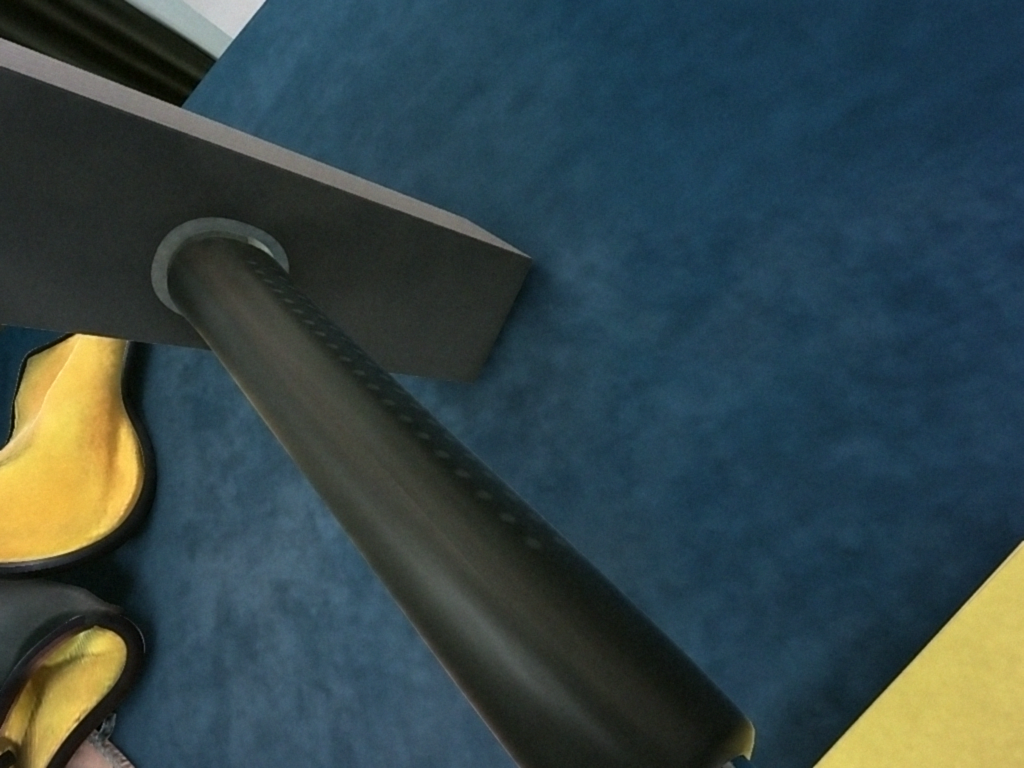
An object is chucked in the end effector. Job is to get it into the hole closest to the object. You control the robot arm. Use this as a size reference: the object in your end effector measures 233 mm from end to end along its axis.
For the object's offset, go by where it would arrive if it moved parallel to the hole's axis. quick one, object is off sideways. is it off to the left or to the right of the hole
to the left
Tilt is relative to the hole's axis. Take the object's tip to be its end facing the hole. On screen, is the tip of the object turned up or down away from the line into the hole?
down
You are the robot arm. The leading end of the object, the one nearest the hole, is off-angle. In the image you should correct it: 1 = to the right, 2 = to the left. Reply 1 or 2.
2
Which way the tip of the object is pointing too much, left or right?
It points too much to the right.
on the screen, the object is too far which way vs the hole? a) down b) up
b
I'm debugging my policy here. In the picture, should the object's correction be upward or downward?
Downward
